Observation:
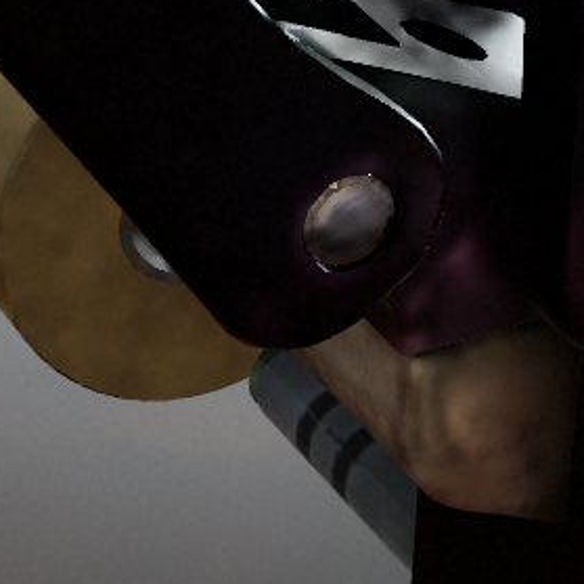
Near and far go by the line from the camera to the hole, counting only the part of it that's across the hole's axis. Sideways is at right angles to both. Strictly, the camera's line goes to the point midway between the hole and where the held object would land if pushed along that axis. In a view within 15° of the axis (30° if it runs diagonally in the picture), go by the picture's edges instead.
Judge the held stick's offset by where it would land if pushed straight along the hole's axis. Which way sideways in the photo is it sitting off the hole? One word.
left
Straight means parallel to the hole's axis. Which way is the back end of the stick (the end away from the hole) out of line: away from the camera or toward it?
Away from the camera
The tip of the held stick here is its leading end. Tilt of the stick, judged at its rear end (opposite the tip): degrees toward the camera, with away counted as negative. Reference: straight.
-5°
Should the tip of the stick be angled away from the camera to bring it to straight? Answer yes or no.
yes
